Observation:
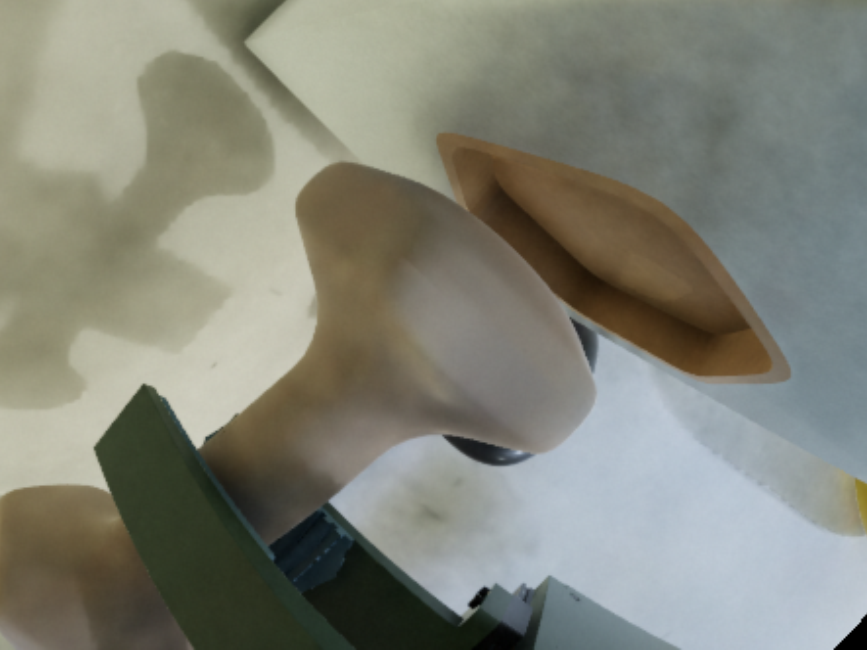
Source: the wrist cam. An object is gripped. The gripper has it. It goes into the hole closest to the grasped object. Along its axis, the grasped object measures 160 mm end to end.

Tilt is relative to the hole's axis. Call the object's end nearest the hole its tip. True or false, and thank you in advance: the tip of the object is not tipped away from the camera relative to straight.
False
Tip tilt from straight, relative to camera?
3° away from the camera.
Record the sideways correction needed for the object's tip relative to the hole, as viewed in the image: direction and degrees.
Left, 5°
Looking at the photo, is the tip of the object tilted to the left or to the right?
To the right.
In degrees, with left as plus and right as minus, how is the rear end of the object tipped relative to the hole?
+5°
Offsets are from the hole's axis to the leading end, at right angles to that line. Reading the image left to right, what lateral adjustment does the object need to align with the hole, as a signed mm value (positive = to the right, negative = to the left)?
+21 mm
